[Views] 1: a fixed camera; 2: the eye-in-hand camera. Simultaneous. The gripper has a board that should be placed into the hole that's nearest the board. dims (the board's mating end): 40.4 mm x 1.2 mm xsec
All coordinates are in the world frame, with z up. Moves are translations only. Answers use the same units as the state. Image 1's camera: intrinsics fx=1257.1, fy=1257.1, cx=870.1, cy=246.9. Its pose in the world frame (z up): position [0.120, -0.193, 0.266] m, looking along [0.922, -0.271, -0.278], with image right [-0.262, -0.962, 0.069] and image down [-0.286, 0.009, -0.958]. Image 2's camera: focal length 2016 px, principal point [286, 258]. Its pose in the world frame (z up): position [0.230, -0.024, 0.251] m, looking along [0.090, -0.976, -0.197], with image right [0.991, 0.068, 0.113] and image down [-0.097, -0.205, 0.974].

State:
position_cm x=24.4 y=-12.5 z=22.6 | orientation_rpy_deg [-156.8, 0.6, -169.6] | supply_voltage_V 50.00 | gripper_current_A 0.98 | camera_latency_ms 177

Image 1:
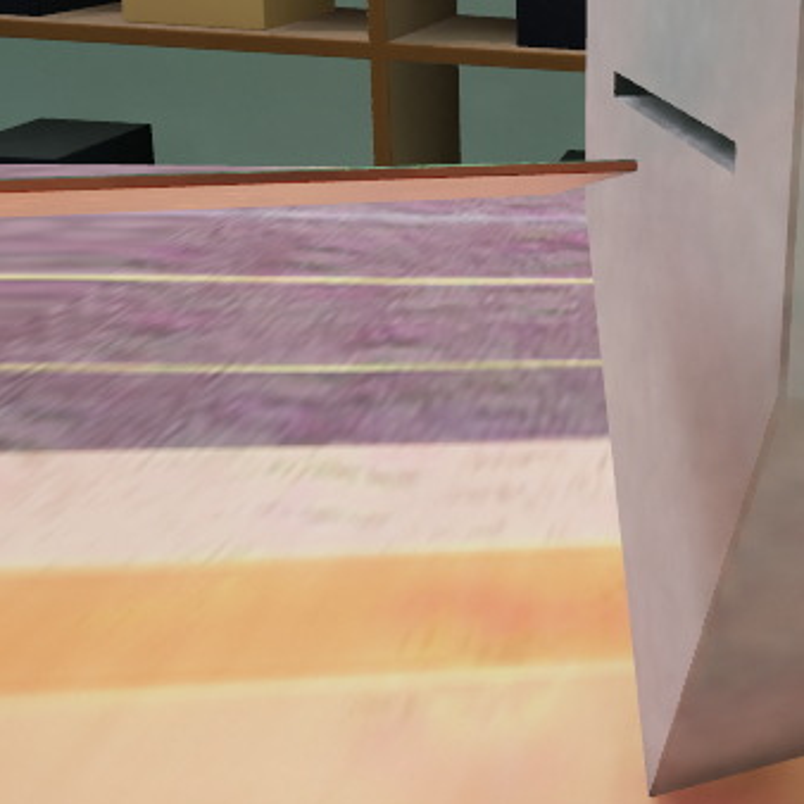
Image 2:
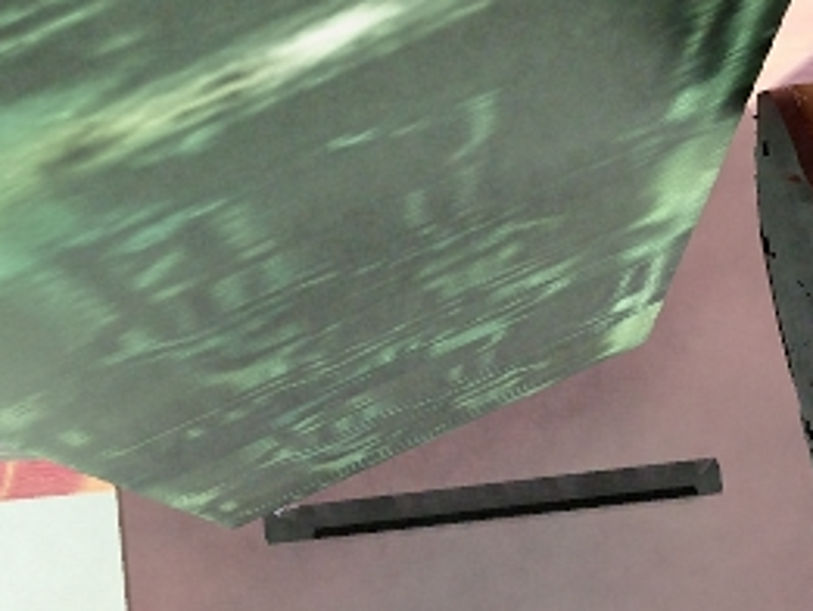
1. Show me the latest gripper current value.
0.98 A
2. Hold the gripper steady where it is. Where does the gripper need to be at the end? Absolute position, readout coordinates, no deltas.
x=24.4 y=-12.5 z=22.6
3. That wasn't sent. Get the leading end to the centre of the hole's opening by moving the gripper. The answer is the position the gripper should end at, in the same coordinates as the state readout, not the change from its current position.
x=24.9 y=-13.4 z=23.2
